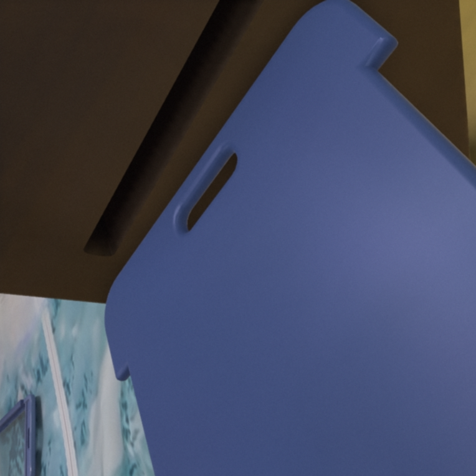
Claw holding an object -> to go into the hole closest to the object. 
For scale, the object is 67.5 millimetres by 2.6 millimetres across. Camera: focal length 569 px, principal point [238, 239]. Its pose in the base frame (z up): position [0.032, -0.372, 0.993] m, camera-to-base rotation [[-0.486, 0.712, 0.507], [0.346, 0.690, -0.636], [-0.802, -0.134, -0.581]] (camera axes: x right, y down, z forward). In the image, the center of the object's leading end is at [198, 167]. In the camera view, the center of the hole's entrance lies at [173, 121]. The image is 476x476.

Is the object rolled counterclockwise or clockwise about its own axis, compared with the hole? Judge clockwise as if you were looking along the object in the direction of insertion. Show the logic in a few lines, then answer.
Across its leading end, its midline runs from [114, 286] to [309, 11]
Matched to the hole, that would run from [124, 288] to [298, 4]
So it's rolled about 4° clockwise
Answer: clockwise

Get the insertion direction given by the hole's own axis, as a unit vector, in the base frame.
[0.00, -1.00, 0.00]

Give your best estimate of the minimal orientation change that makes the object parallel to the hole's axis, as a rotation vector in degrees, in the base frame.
[-2, 0, -1]

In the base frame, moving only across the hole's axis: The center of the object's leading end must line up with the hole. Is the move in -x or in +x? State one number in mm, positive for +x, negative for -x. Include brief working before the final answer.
Move right ≈ -0.4 mm, along [-0.75, 0.00, -0.67]
Move away from the camera ≈ 2.7 mm, along [0.67, 0.00, -0.75]
x: -0.4 × -0.75 + 2.7 × 0.67 = 2.1 mm
Answer: 2.1

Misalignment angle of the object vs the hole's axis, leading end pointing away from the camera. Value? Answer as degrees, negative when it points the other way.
2

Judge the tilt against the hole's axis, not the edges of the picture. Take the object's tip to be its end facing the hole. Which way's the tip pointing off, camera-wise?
Away from the camera.

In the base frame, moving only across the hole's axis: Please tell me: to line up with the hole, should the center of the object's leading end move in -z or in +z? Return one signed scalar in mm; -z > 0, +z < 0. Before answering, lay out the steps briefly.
Move right ≈ -0.4 mm, along [-0.75, 0.00, -0.67]
Move away from the camera ≈ 2.7 mm, along [0.67, 0.00, -0.75]
z: -0.4 × -0.67 + 2.7 × -0.75 = -1.8 mm
Answer: 1.8

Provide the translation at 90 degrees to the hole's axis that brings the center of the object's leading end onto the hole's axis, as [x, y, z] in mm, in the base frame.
[2.1, 0.0, -1.7]

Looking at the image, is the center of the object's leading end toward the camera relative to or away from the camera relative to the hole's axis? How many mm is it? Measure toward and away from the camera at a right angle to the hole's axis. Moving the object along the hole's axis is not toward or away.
toward, 2.7 mm
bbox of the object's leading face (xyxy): [108, 7, 315, 287]
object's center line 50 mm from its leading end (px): [333, 448]
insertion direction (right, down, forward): [-0.35, -0.69, 0.64]

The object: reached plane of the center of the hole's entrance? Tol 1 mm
no
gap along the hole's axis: 17.4 mm
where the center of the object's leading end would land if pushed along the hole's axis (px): [170, 109]
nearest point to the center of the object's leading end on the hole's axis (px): [201, 179]
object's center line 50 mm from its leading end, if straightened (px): [338, 451]
